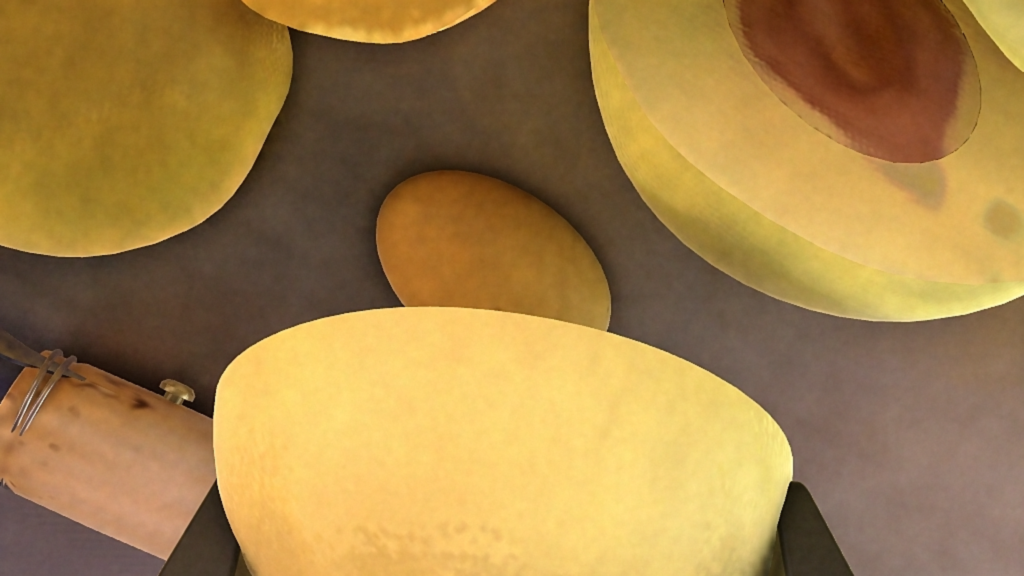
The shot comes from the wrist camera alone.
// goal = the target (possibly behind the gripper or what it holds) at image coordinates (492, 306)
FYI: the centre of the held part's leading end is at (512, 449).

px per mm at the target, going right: 6.7
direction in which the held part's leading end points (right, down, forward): [0.05, -0.83, 0.56]
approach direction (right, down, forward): [0.05, -0.44, 0.90]
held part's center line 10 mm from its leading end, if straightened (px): (507, 501)
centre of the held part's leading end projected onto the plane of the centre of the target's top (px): (525, 310)
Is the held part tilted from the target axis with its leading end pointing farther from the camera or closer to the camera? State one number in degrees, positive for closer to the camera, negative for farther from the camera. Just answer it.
+29.2
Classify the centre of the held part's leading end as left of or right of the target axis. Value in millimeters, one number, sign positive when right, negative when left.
+5
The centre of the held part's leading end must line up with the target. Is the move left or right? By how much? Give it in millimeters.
5 mm left
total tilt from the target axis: 29.4°
